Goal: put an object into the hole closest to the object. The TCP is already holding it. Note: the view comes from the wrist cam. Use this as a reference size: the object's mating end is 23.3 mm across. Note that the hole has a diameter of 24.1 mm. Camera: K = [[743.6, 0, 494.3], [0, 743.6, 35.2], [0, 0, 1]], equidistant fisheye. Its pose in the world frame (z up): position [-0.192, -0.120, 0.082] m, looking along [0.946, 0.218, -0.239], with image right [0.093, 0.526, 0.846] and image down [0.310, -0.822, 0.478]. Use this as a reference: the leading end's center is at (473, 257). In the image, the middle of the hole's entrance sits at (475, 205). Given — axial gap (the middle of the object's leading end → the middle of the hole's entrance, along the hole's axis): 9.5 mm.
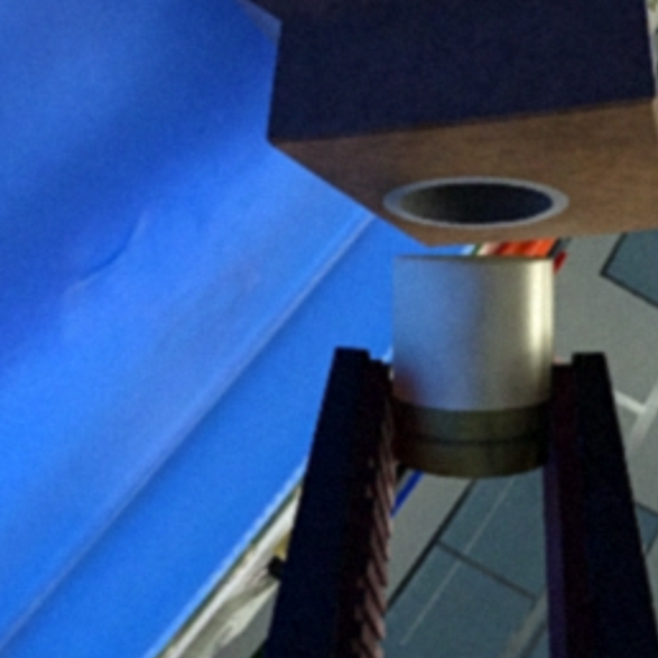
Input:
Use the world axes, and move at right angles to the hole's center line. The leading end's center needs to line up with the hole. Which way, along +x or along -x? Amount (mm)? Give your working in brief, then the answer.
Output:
Move right ≈ 0.4 mm, along [0.12, 0.53, 0.84]
Move to the far side ≈ 5.8 mm, along [0.98, -0.22, 0.00]
x: 0.4 × 0.12 + 5.8 × 0.98 = 5.7 mm
Answer: 5.7 mm +x

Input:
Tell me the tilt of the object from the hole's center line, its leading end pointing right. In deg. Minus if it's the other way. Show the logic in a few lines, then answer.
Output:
Leading end at (473, 257)
30 mm back along its center line: (473, 454)
If it were straight, that would be at (474, 463)
The difference has a component of 1.2 px left
At about 7.09 px/mm, that's 1.2 / 7.09 = 0.2 mm
Its rear end leans asin(0.2 / 30) = 0° that way
Answer: 0

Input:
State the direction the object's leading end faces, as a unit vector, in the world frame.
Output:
[-0.05, 0.85, -0.52]

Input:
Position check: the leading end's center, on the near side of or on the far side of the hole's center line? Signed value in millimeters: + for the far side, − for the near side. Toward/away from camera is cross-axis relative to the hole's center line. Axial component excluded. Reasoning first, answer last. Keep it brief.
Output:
Leading end at (473, 257), hole at (475, 205)
Gap along the axis ≈ 9.5 mm
Pushed straight in, it lands at (473, 195)
Its miss has a component of 10.5 px to the near side
Scale that way ≈ 1.81 px/mm
Offset = 10.5 / 1.81 = 5.8 mm
Answer: -5.8

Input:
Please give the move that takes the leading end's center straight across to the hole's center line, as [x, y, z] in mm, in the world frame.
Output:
[5.7, -1.1, 0.3]

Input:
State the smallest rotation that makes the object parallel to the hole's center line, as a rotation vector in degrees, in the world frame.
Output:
[-2, -7, -11]

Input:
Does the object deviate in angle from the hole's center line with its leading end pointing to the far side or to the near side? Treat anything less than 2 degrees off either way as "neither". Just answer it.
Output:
near side

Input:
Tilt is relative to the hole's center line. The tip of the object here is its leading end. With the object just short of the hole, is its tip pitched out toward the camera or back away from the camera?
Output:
Out toward the camera
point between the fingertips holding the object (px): (469, 412)
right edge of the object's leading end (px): (553, 256)
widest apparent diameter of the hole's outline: 154 px
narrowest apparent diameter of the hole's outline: 42 px
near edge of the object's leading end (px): (472, 259)
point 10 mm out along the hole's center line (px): (475, 267)
